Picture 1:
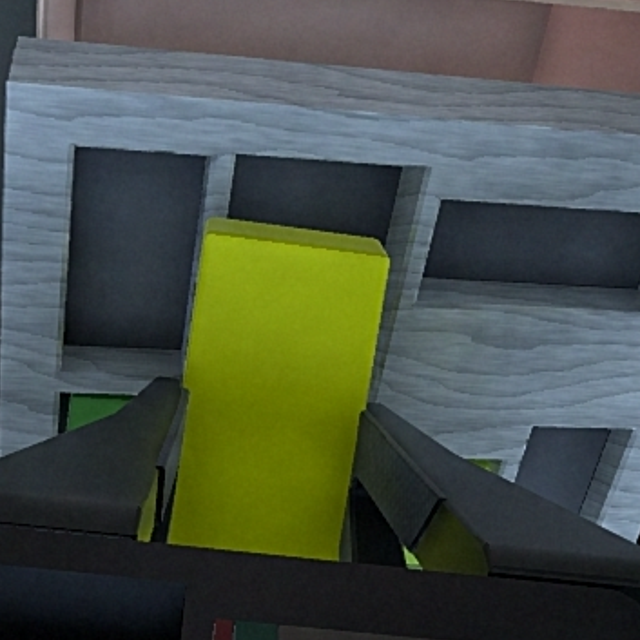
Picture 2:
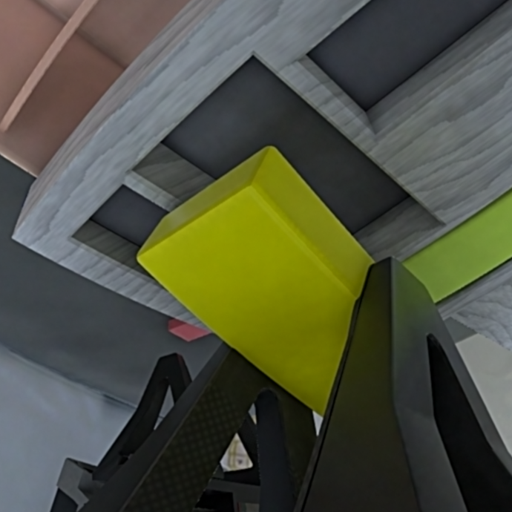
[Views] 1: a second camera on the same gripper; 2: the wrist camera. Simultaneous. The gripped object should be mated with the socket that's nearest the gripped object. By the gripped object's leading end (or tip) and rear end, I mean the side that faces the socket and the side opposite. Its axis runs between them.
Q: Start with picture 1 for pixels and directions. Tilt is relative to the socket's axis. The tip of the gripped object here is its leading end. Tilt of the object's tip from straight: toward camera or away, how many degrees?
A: Away, 22°
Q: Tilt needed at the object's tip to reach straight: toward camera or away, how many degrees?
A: Toward, 22°
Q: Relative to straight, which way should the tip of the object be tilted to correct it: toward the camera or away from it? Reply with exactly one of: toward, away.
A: toward
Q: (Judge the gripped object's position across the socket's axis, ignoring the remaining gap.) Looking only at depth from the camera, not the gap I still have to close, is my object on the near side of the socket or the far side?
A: It's on the far side.
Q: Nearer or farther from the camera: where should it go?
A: nearer
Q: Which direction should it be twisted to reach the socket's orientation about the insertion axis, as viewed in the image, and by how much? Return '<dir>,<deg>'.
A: counterclockwise,2
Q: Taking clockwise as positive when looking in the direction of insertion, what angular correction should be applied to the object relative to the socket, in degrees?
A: -2°
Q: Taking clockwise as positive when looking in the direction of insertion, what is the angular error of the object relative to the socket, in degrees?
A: 2°
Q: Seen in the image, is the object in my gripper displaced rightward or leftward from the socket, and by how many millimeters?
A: Leftward, 8.3 mm
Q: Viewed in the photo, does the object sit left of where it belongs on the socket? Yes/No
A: Yes
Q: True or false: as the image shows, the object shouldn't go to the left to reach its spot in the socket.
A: True
